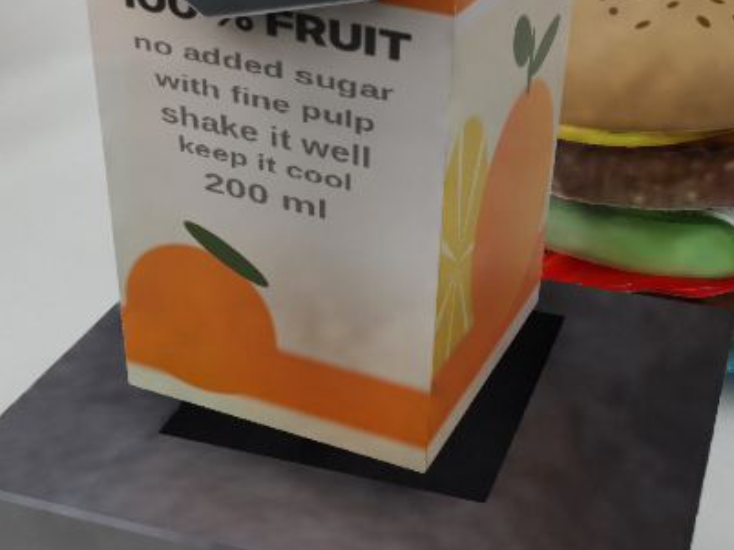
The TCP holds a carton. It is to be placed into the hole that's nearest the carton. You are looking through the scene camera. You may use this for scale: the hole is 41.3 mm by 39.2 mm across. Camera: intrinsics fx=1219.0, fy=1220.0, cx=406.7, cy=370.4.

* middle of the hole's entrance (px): (377, 370)
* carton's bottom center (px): (346, 340)
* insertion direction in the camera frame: [-0.01, 0.83, 0.56]
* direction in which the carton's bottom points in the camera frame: [-0.05, 0.82, 0.57]
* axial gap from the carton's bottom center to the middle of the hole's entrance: 4.5 mm
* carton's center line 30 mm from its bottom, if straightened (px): (342, 107)
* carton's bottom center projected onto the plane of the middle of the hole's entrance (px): (346, 370)
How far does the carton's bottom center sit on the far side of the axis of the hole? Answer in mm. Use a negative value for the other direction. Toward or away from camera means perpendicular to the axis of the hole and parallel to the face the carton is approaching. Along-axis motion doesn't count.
0.0
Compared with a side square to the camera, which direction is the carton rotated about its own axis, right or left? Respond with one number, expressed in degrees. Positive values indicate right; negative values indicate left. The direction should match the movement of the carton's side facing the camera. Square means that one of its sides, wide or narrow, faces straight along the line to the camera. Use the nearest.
-24
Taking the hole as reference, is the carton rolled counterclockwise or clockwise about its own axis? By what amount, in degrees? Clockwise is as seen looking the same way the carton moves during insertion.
clockwise, 5 degrees
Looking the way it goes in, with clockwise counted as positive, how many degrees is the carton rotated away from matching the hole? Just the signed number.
+5
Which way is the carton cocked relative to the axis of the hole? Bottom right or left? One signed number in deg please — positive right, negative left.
-2
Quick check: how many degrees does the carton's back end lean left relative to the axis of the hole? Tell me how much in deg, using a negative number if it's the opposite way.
-2
